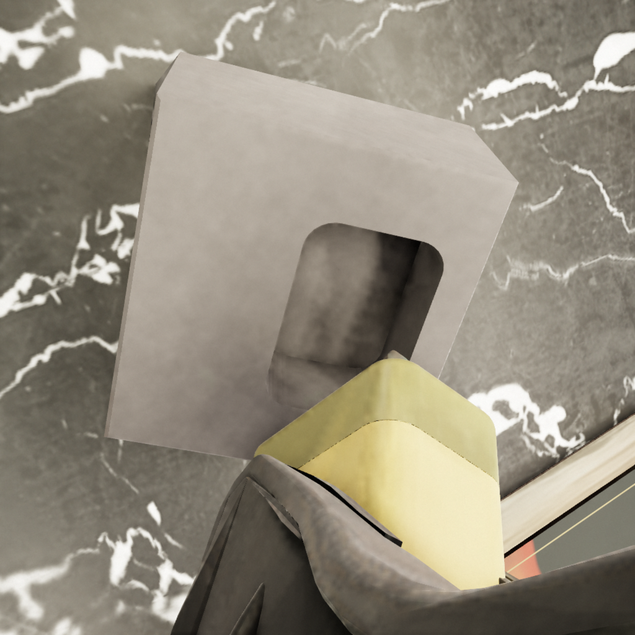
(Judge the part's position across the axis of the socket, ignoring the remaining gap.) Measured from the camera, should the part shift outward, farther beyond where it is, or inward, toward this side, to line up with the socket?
Inward
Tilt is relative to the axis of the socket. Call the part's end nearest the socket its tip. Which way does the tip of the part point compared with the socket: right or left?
Right
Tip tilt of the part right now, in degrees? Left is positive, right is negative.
-13°
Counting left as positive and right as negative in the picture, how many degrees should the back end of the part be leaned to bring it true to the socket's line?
-13°
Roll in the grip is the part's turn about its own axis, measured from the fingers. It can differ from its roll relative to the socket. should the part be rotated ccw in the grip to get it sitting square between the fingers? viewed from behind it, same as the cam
yes
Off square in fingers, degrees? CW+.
+7°
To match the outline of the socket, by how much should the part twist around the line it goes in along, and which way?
Anticlockwise, 25°.
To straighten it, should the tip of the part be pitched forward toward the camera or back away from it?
The tip should be pitched back away from the camera.
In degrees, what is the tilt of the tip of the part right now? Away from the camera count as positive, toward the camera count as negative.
-11°
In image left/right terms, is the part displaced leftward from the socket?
No
